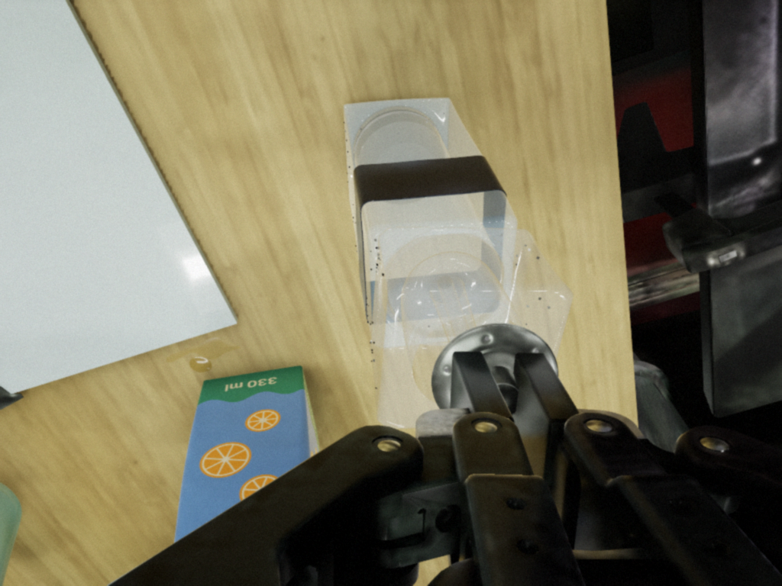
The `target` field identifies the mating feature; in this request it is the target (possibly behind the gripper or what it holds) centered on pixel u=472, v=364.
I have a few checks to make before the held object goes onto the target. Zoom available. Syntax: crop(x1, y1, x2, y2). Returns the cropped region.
crop(210, 140, 620, 550)
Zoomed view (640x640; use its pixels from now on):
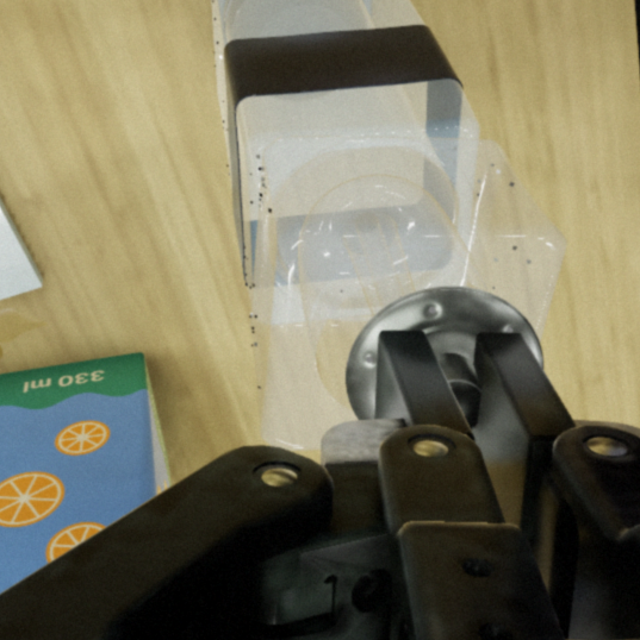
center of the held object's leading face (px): [444, 373]
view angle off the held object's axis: 33 degrees
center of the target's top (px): [409, 350]
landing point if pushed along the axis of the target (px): [433, 346]
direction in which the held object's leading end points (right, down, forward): [-0.02, -0.41, 0.91]
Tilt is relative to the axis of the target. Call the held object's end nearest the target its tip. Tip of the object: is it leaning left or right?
Right.
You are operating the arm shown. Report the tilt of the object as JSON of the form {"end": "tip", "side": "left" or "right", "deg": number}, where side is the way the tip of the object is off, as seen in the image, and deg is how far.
{"end": "tip", "side": "right", "deg": 2}
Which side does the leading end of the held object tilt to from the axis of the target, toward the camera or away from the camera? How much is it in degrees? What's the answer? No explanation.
10 degrees away
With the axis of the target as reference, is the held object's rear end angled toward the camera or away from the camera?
toward
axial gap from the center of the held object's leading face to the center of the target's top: 7 mm
